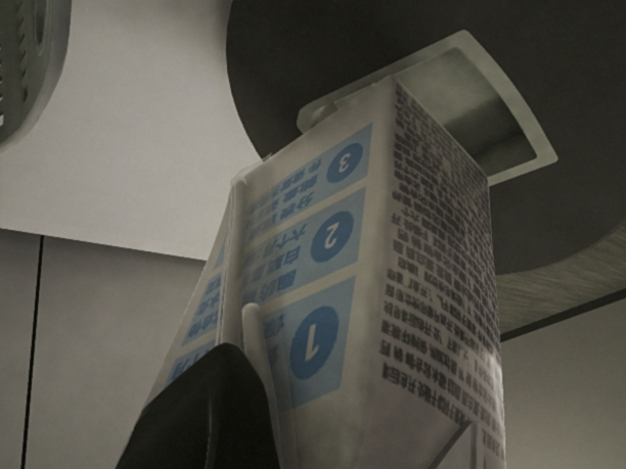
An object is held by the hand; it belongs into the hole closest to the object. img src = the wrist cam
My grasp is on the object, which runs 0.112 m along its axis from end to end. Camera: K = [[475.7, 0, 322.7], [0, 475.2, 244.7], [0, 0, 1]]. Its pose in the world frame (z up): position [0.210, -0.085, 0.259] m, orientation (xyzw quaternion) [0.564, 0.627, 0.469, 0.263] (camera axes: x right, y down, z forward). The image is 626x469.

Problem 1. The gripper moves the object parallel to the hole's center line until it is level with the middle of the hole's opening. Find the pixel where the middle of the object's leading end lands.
(384,121)

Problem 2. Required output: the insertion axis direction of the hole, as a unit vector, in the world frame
[0.02, 0.63, -0.78]

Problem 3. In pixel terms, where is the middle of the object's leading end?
(350,174)

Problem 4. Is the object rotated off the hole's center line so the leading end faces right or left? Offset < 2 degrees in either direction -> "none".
Left

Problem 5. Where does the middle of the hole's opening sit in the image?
(408,139)

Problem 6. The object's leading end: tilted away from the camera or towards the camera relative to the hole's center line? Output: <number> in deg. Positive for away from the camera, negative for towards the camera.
+13

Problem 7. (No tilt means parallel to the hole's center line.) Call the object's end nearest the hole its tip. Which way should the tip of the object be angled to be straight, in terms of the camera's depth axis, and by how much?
Toward the camera, 13°

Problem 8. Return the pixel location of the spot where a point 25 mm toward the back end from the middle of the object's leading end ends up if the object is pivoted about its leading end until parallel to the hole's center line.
(313,234)

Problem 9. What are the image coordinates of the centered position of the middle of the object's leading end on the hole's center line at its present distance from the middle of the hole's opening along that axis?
(378,193)

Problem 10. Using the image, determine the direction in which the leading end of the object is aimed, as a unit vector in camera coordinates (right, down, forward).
[0.17, -0.70, 0.69]

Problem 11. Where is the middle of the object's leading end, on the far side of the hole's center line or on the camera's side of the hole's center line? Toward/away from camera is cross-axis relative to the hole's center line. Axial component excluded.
Camera's side

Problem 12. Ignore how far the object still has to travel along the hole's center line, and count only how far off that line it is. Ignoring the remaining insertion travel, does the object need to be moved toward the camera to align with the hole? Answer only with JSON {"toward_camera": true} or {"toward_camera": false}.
{"toward_camera": false}

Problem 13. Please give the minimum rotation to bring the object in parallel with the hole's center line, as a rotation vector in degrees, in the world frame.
[13, 9, 8]

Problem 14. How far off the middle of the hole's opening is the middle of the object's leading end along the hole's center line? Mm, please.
27 mm
